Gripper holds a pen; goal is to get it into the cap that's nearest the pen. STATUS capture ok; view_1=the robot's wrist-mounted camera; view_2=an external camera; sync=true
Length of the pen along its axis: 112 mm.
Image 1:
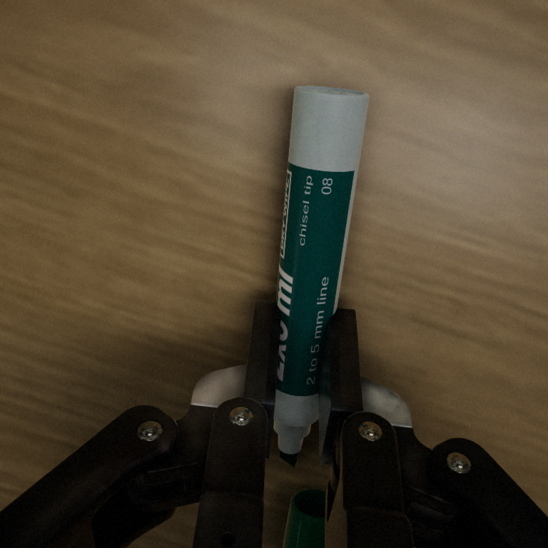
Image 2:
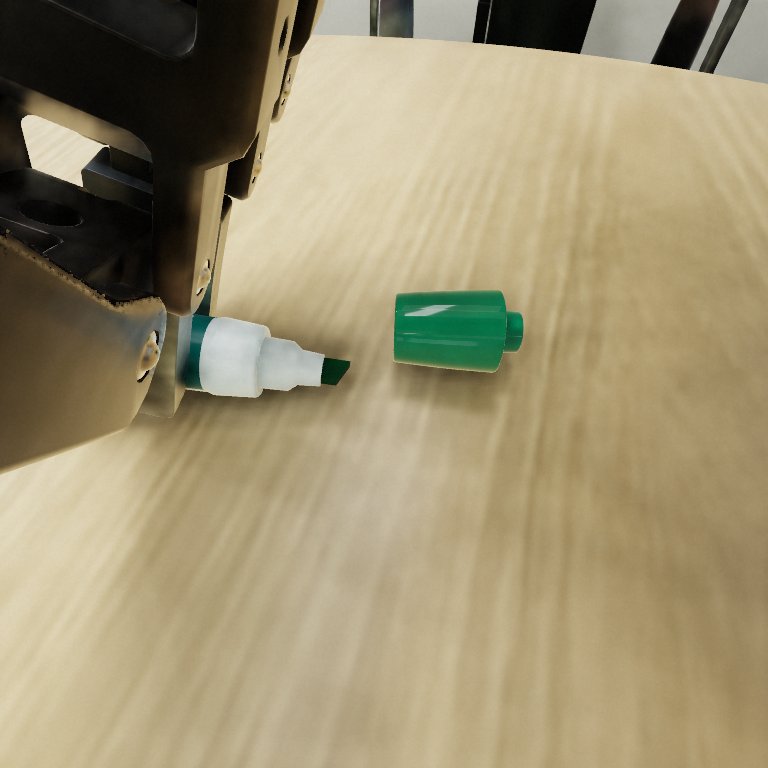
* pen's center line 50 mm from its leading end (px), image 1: (308, 320)
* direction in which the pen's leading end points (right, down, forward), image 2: [0.99, 0.14, 0.09]
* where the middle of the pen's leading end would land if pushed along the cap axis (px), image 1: (288, 490)
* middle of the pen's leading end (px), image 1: (290, 462)
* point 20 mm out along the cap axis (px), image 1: (322, 444)
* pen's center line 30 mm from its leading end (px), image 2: (214, 351)
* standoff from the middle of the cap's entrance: 10 mm
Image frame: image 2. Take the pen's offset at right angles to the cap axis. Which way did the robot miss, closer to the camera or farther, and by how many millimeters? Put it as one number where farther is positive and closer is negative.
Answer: -1 mm
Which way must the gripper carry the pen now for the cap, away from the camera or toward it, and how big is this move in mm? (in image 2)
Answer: Away from the camera, 1 mm.
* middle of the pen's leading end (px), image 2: (349, 370)
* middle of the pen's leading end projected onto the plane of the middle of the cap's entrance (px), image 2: (392, 371)
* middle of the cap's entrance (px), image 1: (316, 502)
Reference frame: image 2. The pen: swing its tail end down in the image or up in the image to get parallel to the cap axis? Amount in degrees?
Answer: down, 6°
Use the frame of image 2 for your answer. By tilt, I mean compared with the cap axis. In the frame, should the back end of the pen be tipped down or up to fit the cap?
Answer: down
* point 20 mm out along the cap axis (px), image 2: (307, 324)
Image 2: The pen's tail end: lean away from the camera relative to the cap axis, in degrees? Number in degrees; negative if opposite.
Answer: -6
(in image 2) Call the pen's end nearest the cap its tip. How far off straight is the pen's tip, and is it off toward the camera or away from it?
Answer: 6°, away from the camera
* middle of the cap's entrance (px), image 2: (394, 327)
